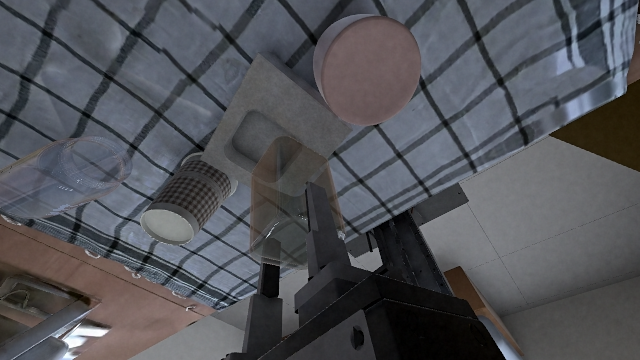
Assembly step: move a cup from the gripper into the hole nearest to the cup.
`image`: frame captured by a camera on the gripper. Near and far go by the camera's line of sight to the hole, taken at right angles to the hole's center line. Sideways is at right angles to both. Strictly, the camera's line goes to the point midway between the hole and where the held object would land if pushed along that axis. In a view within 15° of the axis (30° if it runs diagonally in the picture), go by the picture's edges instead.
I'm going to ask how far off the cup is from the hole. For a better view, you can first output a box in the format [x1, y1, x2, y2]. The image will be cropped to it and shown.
[170, 50, 410, 290]
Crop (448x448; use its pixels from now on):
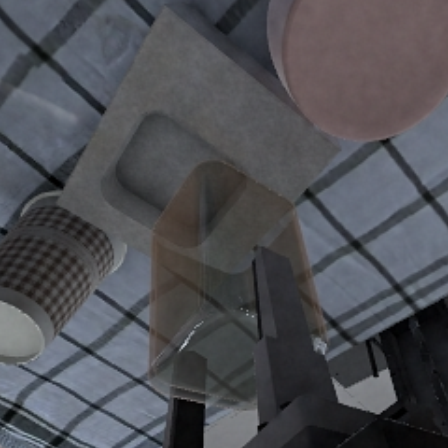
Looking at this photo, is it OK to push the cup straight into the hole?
No. Tilt the cup's back end 12 degrees left and 2 degrees toward the camera, pivoting on its leading end. Shift the cup 33.1 mm left and 4.9 mm toward the camera. Then guide it straight in.
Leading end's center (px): x=225, y=223
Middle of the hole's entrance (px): x=173, y=186
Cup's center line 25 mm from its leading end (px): x=228, y=253
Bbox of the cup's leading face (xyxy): [143, 149, 305, 280]
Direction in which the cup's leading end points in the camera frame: [-0.17, -0.62, 0.76]
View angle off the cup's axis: 36 degrees
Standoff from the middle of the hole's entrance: 9.5 mm
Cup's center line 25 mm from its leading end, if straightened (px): x=219, y=248
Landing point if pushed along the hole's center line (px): x=227, y=215
